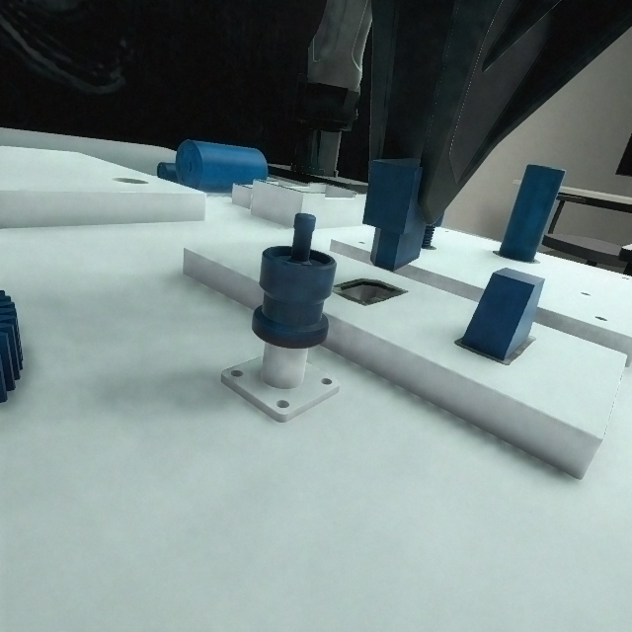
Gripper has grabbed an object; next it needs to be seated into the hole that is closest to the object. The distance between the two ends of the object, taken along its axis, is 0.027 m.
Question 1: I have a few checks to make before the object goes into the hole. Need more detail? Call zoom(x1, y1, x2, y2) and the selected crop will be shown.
zoom(300, 80, 530, 310)
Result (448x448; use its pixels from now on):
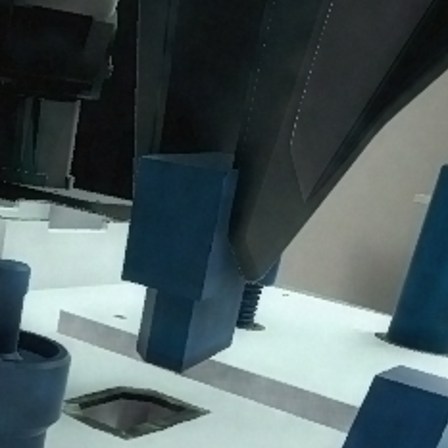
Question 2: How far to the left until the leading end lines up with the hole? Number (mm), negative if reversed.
5.6
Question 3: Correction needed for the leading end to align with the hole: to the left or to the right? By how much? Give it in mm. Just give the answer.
5.6 mm left
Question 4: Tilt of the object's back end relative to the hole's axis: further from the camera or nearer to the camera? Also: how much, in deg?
5 deg nearer
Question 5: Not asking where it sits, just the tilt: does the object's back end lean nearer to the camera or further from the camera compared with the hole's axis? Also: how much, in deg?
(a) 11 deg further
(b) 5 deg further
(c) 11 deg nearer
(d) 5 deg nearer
d
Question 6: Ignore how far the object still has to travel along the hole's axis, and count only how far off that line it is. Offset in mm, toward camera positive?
-5.9 mm
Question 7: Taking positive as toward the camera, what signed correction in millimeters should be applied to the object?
+5.9 mm
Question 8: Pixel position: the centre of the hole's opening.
(128, 408)
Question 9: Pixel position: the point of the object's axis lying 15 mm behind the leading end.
(199, 249)
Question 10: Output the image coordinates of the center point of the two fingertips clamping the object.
(198, 248)
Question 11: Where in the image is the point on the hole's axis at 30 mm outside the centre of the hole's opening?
(172, 196)
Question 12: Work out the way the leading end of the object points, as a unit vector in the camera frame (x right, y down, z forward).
[-0.10, 0.88, 0.46]
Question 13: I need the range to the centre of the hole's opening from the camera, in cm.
11.9 cm
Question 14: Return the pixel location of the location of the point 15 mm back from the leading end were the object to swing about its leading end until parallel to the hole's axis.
(203, 248)
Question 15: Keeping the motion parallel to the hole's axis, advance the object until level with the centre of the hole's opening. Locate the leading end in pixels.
(167, 404)
